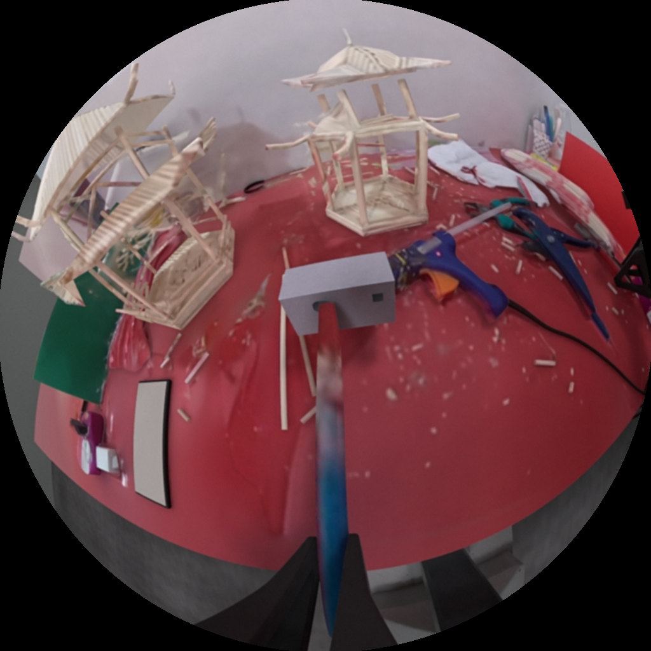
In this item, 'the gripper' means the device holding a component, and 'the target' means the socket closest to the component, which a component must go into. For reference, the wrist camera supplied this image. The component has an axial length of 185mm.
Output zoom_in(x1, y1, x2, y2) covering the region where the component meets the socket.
zoom_in(250, 270, 360, 380)
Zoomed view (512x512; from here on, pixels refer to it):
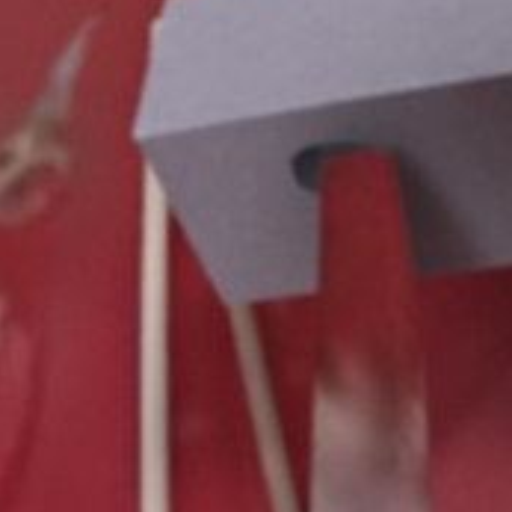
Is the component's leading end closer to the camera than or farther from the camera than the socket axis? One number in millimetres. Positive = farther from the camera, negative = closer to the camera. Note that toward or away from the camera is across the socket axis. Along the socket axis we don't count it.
-4
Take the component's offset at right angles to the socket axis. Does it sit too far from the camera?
No.
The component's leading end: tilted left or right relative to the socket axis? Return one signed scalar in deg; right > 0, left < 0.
-3
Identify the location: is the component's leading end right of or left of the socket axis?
Right
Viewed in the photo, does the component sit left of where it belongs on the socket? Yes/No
No
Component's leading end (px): (359,171)
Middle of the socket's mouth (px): (335,168)
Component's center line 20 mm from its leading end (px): (365,305)
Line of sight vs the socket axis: 45°
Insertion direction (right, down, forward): [0.02, -0.77, 0.64]
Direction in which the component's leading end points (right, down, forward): [-0.03, -0.82, 0.57]
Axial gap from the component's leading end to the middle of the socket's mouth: 4 mm
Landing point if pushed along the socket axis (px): (359,148)
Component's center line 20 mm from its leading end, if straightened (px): (357,296)
